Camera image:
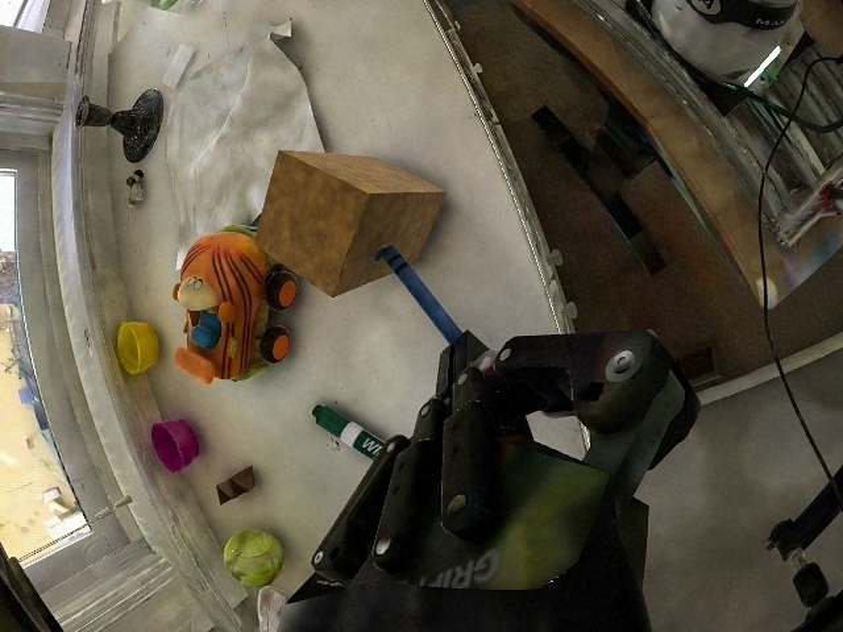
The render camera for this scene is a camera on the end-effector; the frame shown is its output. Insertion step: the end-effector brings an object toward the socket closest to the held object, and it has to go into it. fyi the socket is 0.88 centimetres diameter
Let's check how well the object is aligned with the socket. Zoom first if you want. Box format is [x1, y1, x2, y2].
[330, 200, 470, 340]
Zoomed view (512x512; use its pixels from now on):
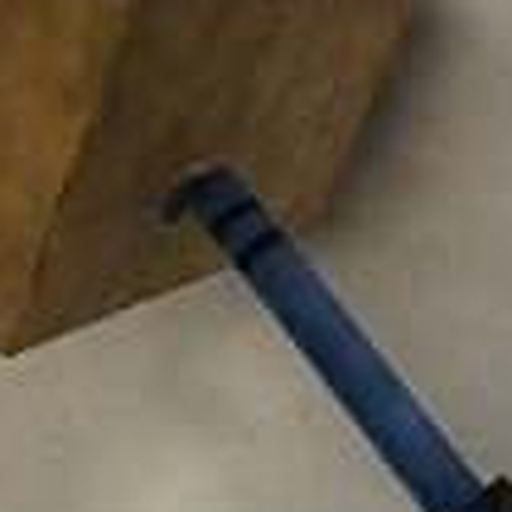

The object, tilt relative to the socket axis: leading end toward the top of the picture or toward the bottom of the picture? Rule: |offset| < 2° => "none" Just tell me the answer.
up

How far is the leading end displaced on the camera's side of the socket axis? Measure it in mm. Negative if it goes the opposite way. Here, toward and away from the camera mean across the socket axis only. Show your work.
Leading end at (207, 183), socket at (180, 199)
Gap along the axis ≈ 4.8 mm
Pushed straight in, it lands at (179, 167)
Its miss has a component of 17.3 px nearer to the camera
Scale that way ≈ 2.91 px/mm
Offset = 17.3 / 2.91 = 5.9 mm
Final answer: 5.9

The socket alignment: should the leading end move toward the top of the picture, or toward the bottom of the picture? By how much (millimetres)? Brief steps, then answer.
Leading end at (207, 183), socket at (180, 199)
Gap along the axis ≈ 4.8 mm
Pushed straight in, it lands at (179, 167)
Its miss has a component of 27.9 px toward the top of the picture
Scale that way ≈ 7.33 px/mm
Offset = 27.9 / 7.33 = 3.8 mm
Final answer: down, 3.8 mm

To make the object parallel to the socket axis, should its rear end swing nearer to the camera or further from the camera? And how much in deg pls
further, 4°

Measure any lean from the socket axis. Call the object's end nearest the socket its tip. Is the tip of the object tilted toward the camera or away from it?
away

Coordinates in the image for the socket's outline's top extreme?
(196, 172)

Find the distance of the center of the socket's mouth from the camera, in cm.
20.0 cm

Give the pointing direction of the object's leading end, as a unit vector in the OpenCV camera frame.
[-0.59, -0.77, 0.25]

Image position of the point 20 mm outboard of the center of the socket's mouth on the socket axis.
(298, 269)

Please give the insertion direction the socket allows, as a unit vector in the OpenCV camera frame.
[-0.82, -0.52, 0.23]

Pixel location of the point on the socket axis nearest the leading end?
(207, 216)
